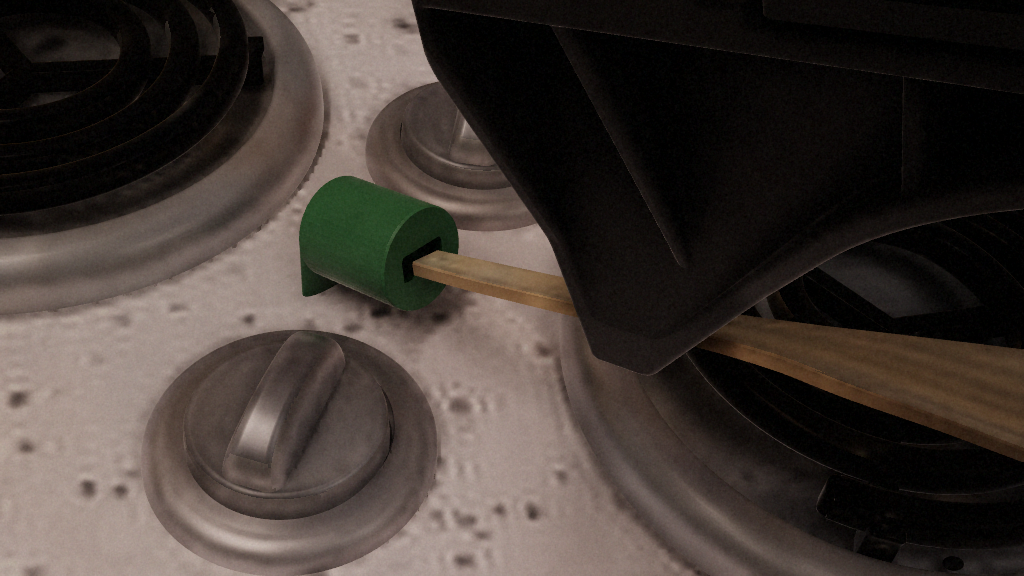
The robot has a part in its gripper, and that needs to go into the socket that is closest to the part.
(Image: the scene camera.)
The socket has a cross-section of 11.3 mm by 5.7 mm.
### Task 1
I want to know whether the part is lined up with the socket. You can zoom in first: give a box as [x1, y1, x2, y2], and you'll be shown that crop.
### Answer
[330, 200, 510, 380]
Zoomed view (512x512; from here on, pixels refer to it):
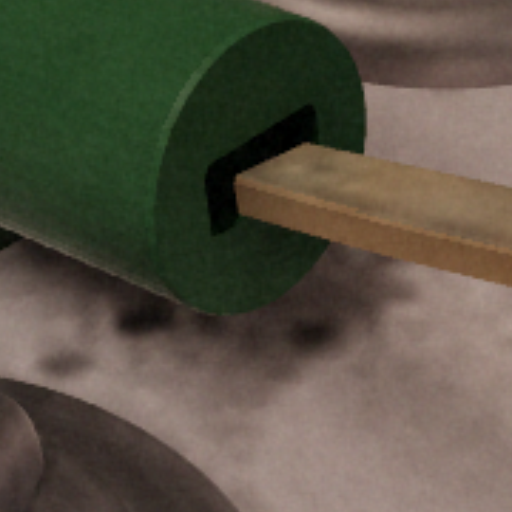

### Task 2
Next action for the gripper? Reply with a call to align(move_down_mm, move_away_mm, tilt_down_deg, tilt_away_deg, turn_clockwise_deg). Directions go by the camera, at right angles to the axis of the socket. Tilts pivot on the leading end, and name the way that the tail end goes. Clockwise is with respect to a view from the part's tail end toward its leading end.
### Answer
align(-0.2, 0.3, 6, 6, -6)
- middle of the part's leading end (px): (274, 176)
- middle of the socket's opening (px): (264, 169)
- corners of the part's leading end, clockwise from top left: (232, 176), (310, 140), (315, 177), (237, 214)
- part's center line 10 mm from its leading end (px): (378, 201)
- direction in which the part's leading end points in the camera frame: [-0.75, -0.18, 0.64]
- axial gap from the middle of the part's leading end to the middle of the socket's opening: 1 mm
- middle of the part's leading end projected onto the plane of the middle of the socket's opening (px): (260, 171)
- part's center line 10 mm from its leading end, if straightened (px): (383, 219)
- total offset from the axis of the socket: 0 mm
